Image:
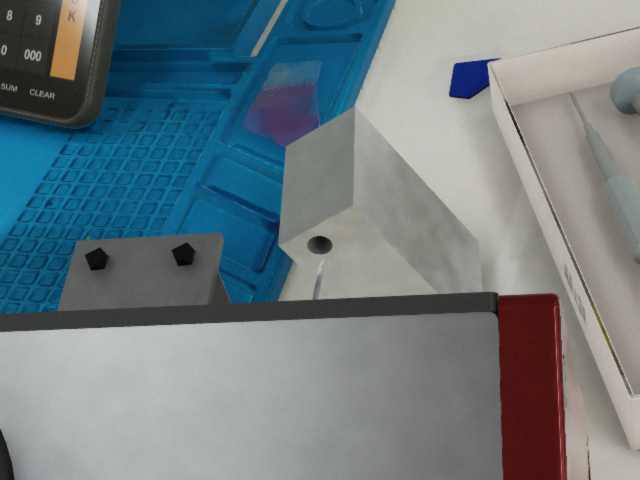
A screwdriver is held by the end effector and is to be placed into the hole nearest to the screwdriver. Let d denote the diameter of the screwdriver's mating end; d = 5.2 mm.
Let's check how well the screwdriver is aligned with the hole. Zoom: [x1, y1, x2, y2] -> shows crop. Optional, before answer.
[270, 190, 390, 310]
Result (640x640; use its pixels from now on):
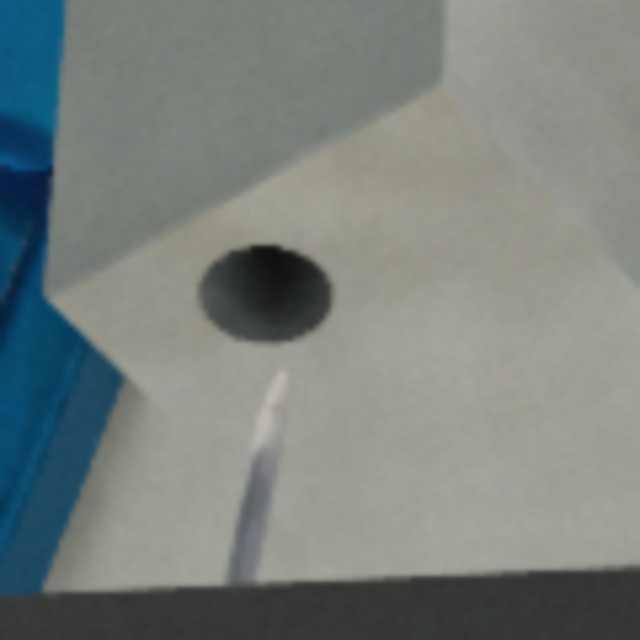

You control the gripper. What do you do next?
Swing the screwdriver's back end 6 deg right, pivoting on its leading end. Shift the screwdriver 1 mm left and 4 mm to the far side. Then slide it straight in.

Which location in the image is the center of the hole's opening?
x=266, y=295

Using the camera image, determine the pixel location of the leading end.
x=282, y=374

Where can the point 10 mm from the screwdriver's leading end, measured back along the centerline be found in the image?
x=255, y=508

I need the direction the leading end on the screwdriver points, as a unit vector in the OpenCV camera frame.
[0.14, -0.67, 0.73]

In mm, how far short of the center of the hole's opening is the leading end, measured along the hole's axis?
10 mm

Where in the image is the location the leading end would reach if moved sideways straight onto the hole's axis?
x=259, y=431

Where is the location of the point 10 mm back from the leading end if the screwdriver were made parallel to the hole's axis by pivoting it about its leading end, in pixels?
x=277, y=510

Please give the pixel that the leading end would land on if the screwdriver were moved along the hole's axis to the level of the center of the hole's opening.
x=288, y=238

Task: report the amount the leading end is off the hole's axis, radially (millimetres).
4
